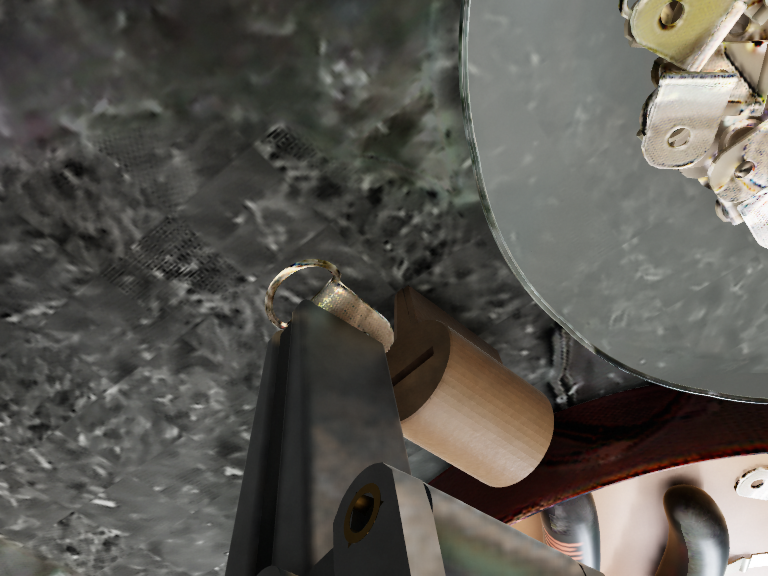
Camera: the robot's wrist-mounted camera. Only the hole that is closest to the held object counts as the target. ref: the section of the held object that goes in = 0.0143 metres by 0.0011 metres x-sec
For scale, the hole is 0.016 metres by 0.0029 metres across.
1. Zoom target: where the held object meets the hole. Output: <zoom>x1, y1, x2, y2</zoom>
<zoom>200, 250, 450, 500</zoom>
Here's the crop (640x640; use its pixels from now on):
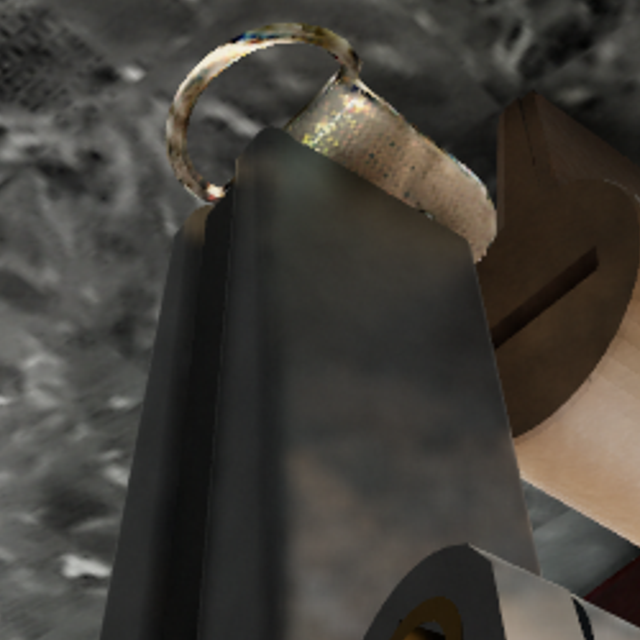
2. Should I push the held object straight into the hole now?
No. Tilt the held object's tail end 5° down in the image, pivoting on its leading end. Twist it 12° clockwise, as seen from its tail end. Then push it straight in.
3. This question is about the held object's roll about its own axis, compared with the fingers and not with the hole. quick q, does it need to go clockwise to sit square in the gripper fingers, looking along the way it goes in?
yes
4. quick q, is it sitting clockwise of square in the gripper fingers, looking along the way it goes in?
no
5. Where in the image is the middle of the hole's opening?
(533, 307)
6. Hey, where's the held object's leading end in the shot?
(465, 272)
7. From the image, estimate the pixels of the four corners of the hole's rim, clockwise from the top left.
(470, 344), (595, 245), (599, 267), (472, 368)
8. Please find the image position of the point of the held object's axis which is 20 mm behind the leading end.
(293, 138)
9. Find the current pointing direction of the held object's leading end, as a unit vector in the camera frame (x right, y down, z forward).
[0.70, 0.59, 0.41]
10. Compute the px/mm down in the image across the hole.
11.4
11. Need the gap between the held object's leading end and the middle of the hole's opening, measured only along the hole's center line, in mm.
7.8
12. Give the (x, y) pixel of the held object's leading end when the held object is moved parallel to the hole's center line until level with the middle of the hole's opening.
(530, 313)
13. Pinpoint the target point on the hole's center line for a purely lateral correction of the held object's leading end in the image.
(467, 266)
